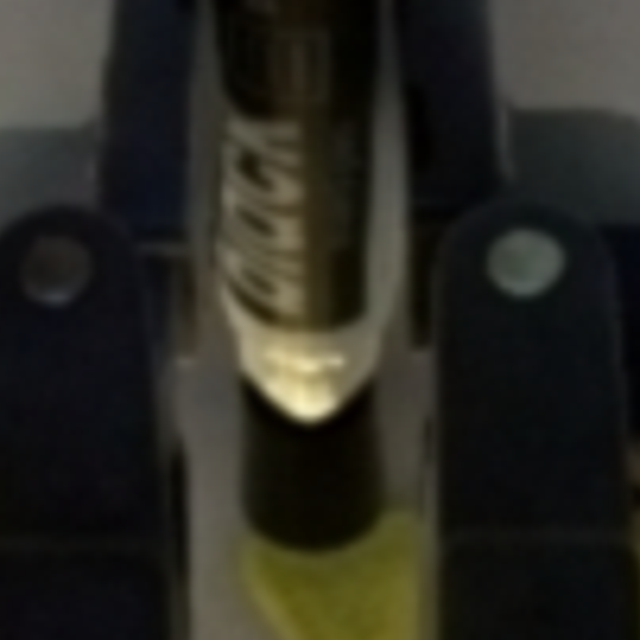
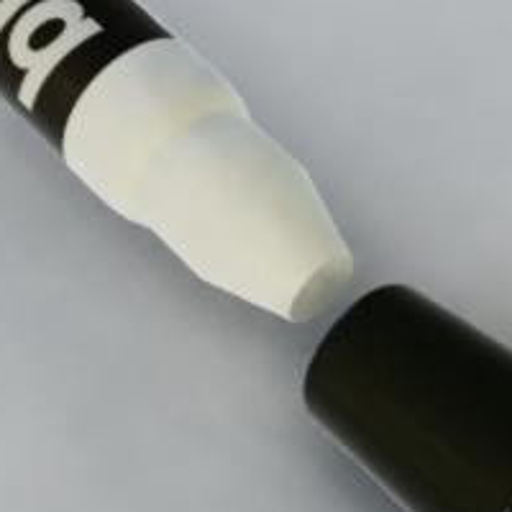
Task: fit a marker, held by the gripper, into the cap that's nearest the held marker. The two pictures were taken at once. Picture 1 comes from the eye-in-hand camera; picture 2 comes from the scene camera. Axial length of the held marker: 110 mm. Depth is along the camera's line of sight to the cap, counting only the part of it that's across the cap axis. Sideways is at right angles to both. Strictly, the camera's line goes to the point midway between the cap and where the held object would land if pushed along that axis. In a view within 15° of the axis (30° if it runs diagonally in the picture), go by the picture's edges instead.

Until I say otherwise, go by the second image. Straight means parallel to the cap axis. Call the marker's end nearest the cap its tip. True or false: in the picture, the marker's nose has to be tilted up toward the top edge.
True

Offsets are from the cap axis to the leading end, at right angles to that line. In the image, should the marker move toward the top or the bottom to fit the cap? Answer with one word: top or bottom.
bottom

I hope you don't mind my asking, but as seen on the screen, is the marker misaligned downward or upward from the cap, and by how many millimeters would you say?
Upward, 2.4 mm

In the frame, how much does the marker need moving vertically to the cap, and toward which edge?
2.4 mm, toward the bottom edge

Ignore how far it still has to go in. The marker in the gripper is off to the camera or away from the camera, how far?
To the camera, 3.3 mm.

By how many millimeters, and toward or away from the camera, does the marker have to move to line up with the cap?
3.3 mm away from the camera.

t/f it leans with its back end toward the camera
true
